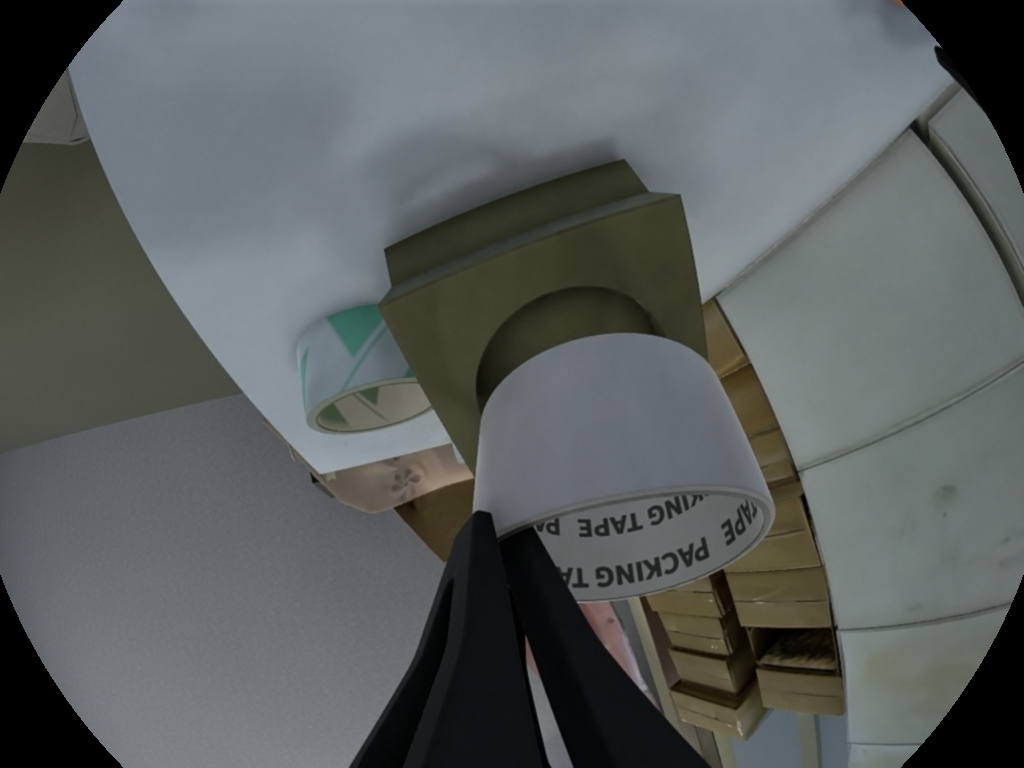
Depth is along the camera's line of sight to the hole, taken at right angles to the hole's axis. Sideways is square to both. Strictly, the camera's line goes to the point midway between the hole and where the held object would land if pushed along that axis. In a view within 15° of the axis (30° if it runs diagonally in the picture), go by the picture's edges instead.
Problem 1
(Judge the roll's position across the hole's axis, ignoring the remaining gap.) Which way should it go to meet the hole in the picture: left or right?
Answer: Left
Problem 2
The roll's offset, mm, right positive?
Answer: 0.7 mm
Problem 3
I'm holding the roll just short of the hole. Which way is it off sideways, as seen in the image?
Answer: Right.
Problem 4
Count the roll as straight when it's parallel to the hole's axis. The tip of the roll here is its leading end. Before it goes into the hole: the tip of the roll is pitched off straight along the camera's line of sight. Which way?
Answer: Toward the lens
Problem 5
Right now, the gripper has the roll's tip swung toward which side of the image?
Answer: Right
